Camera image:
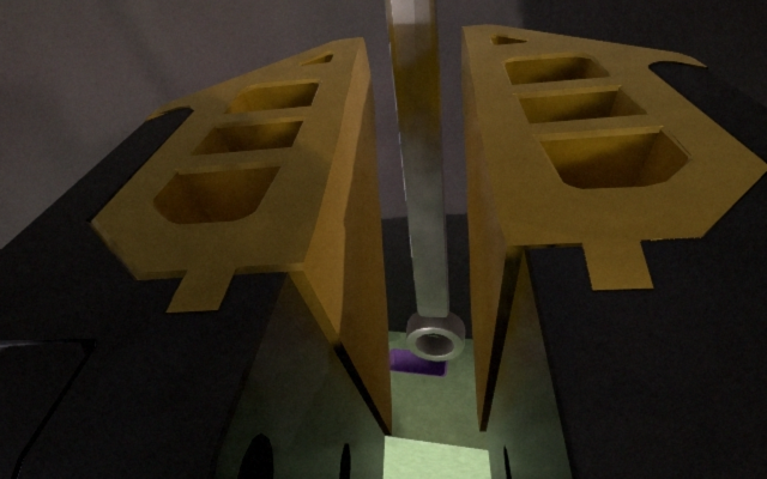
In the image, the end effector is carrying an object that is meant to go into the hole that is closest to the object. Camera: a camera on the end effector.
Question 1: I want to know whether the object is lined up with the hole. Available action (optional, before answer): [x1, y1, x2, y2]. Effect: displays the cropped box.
[300, 220, 540, 460]
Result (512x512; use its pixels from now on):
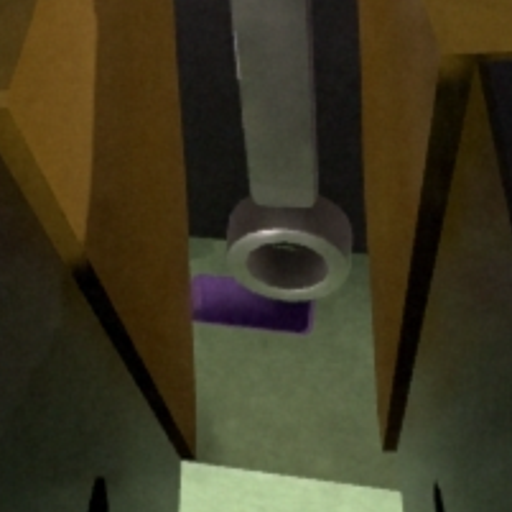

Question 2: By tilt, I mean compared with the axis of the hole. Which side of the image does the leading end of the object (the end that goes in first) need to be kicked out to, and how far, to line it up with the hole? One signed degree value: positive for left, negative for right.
2.0°

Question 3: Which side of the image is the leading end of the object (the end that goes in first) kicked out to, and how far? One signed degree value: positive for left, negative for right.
-2.0°

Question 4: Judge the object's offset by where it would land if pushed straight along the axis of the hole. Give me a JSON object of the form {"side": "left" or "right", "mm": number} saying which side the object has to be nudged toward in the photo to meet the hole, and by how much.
{"side": "left", "mm": 5.7}

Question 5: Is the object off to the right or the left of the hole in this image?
The right

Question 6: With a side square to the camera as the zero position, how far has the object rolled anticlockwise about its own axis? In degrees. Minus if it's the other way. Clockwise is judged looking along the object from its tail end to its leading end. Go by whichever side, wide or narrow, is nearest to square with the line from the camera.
-7.1

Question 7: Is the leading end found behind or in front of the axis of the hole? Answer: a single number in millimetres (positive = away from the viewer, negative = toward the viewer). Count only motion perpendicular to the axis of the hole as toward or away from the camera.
-3.4

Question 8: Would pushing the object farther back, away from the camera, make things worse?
No

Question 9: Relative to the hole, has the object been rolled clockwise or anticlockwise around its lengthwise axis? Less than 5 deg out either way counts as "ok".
ok

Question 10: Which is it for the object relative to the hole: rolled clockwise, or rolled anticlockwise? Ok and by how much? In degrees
2.2 deg anticlockwise

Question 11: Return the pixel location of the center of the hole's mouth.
[250, 303]

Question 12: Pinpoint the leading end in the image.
[290, 281]

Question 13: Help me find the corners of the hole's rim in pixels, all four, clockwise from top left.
[197, 275], [312, 287], [307, 333], [188, 320]

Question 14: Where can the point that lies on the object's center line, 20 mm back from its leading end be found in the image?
[284, 188]

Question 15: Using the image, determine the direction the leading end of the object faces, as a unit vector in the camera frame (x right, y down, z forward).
[0.11, 0.72, 0.68]

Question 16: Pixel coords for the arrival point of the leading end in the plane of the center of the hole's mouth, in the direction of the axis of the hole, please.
[291, 324]

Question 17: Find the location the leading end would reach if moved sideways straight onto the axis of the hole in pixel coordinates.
[248, 261]
